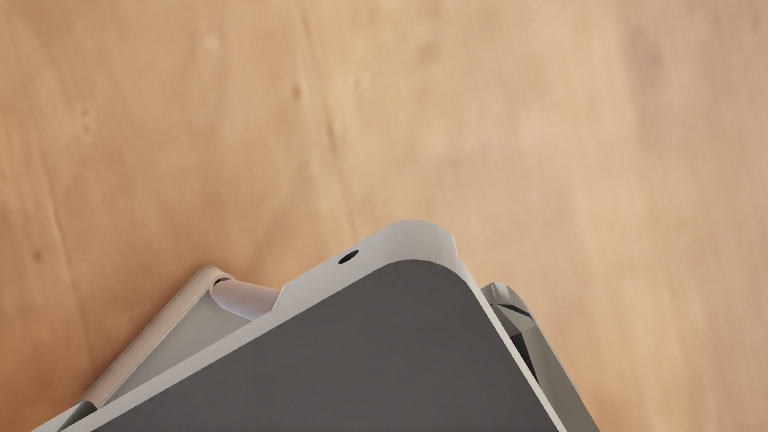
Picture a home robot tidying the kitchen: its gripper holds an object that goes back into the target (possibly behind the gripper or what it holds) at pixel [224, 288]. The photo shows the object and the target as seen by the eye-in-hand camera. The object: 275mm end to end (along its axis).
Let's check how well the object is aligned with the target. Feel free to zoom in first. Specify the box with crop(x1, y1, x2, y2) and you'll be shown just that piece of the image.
crop(160, 240, 260, 340)
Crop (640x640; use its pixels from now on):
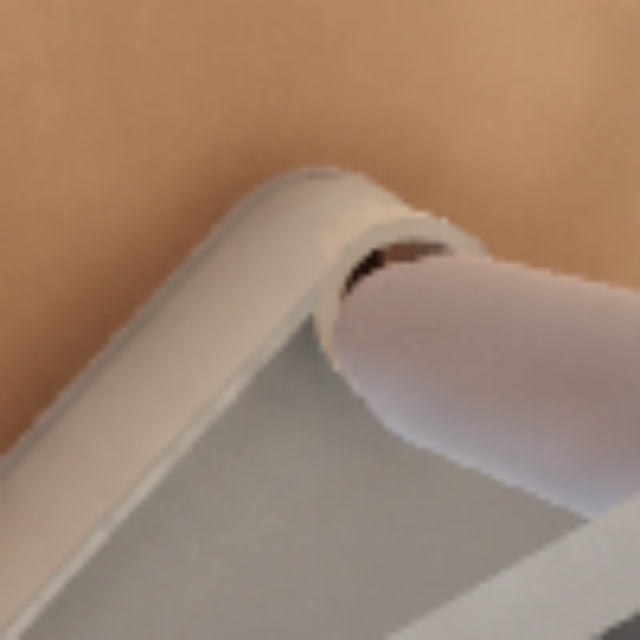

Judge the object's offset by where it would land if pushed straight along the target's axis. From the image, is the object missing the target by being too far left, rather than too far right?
Yes

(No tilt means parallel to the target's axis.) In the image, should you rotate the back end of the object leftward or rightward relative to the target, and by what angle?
Leftward, 2°

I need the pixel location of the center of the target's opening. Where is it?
(413, 308)

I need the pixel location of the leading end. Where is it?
(407, 335)

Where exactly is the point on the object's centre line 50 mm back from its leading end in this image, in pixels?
(542, 379)

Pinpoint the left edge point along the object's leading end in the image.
(332, 338)

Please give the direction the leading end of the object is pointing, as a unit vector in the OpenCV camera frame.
[-0.41, 0.03, 0.91]

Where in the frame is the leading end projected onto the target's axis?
(453, 327)

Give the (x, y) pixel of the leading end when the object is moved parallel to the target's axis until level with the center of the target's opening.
(369, 317)
